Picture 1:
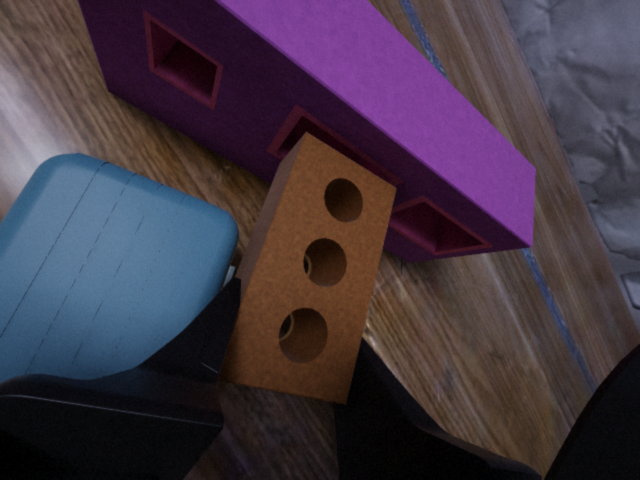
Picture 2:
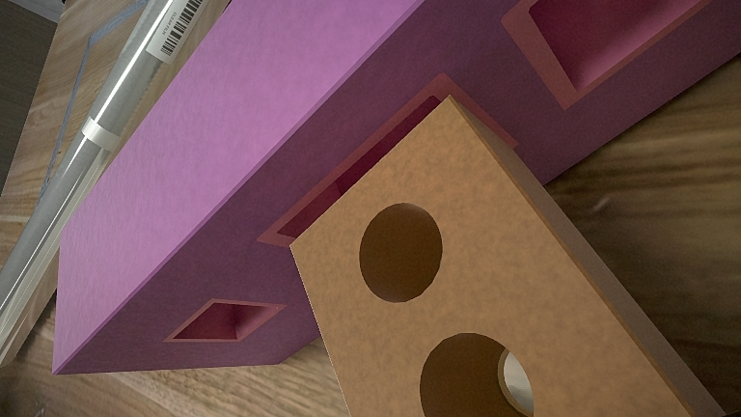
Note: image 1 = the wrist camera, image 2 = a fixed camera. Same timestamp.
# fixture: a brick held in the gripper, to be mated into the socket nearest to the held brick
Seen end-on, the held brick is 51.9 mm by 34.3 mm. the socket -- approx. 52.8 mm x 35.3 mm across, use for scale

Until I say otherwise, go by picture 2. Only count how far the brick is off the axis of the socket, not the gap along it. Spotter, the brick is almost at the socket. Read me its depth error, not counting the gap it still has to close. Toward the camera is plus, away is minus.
+3.1 mm
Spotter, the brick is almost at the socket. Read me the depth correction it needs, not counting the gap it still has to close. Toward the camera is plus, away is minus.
-3.1 mm
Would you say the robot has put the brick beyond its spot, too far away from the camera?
No
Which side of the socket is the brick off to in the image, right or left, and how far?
Right, 2.6 mm
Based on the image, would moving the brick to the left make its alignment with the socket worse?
No
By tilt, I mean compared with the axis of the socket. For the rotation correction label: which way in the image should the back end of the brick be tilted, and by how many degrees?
Left, 4°
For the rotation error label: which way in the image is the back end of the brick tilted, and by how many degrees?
Right, 4°
